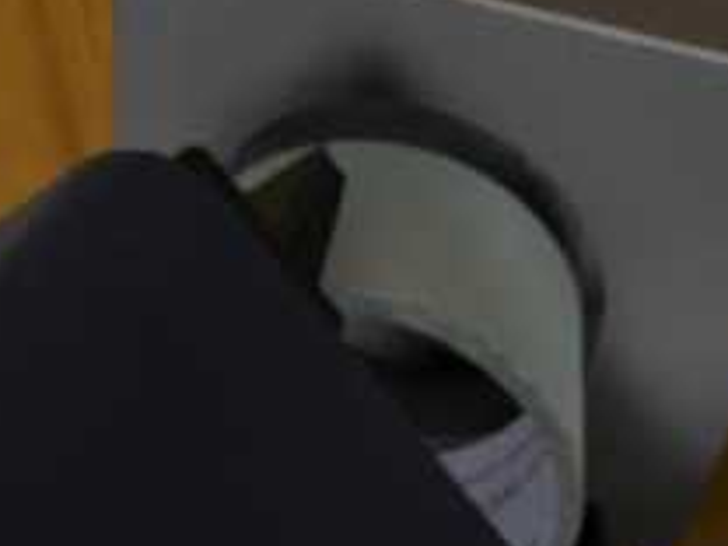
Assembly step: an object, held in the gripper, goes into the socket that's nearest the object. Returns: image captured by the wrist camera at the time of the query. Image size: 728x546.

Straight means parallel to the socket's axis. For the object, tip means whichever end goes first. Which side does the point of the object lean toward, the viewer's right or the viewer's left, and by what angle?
The viewer's left, 6°
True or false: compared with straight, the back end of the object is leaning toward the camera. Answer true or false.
true
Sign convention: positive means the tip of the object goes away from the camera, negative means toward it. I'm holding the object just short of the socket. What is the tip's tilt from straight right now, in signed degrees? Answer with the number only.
5
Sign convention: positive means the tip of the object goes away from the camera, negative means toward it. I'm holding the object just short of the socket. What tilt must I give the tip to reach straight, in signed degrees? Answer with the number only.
-5
